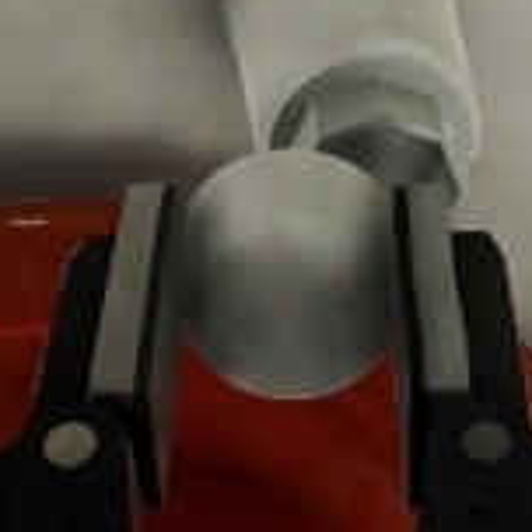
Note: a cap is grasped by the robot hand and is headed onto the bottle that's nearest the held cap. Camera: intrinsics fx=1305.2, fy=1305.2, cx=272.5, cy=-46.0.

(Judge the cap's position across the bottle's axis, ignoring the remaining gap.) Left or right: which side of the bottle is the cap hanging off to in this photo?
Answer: left
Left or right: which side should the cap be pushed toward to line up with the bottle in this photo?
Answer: right
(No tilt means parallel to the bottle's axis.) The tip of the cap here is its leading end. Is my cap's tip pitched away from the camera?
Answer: Yes.
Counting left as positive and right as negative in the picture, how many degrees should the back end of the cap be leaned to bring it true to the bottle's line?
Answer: -5°
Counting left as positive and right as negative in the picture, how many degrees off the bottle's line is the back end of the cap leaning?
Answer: 5°
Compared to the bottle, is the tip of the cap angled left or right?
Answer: Right.
